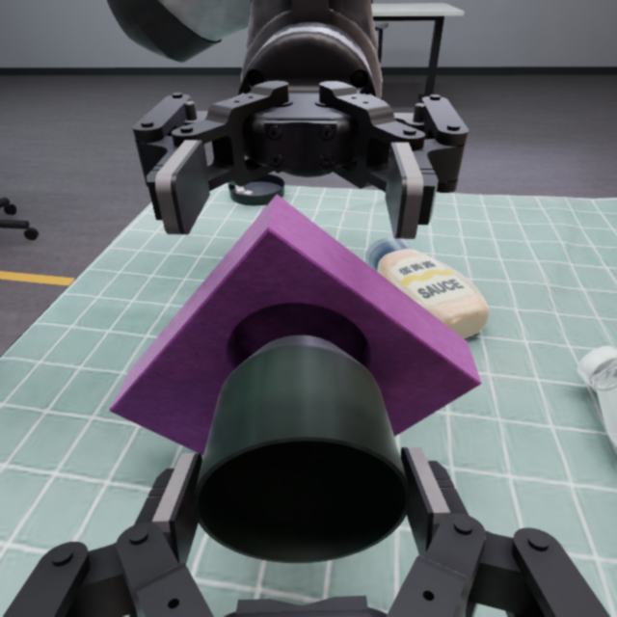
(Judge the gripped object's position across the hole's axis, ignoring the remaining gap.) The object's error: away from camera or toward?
Away from the camera.

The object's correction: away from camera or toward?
Toward the camera.

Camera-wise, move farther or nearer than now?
Nearer

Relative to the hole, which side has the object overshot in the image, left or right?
Right

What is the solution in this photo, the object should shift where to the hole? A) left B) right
A

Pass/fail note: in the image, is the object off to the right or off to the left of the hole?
Off to the right

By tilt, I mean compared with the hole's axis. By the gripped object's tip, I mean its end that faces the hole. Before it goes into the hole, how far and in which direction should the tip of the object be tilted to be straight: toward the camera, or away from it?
4.1° toward the camera

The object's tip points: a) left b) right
a

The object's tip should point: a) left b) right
b

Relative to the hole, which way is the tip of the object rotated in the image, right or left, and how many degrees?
Left, 4.3 degrees
